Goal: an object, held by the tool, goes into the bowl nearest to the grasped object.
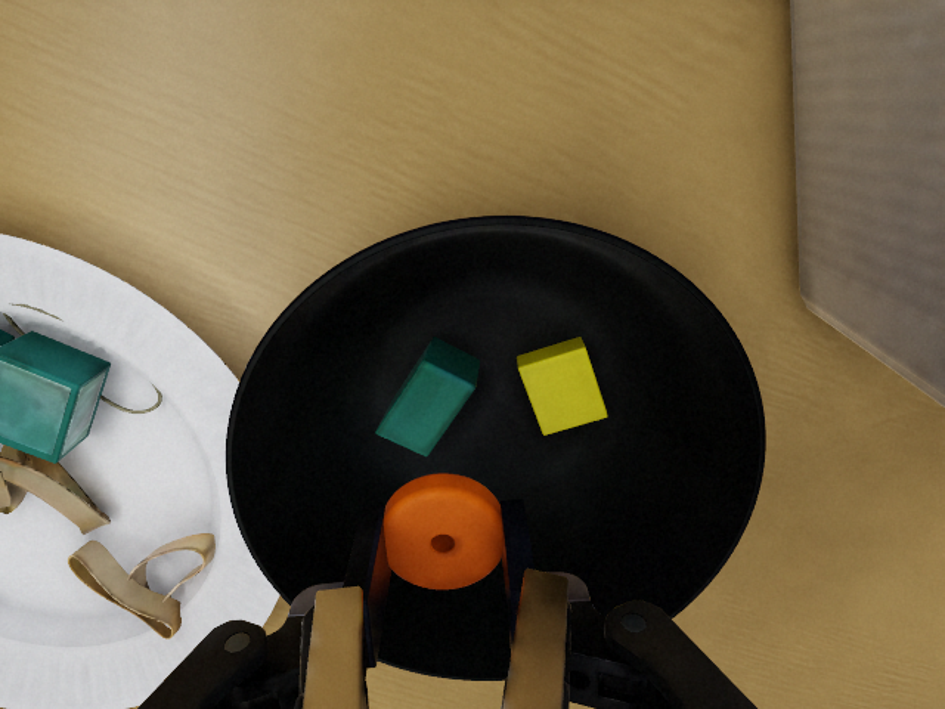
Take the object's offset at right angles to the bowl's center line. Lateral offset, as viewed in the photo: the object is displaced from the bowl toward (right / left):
Left
